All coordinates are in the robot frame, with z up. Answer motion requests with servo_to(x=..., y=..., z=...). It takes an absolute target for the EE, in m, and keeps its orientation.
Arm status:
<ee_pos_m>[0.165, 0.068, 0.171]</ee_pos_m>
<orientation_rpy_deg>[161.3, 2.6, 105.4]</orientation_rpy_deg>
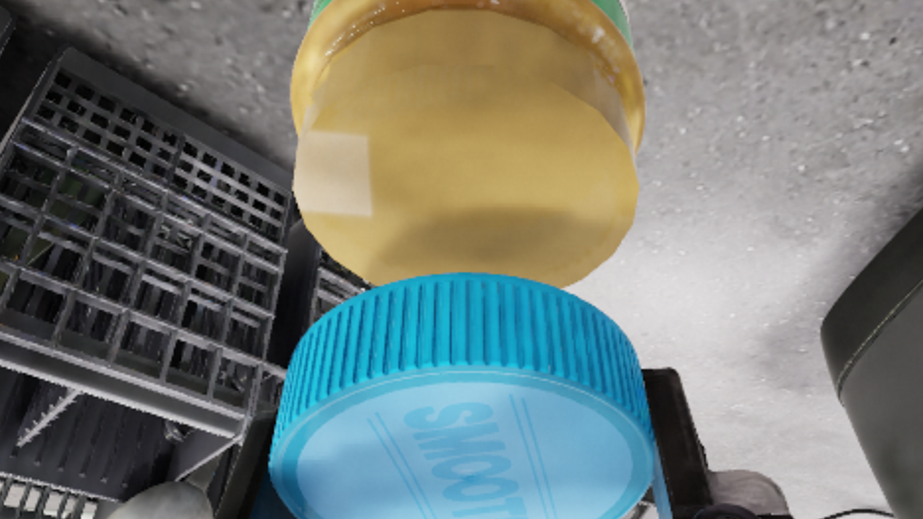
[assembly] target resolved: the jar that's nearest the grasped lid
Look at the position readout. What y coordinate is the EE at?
0.068 m
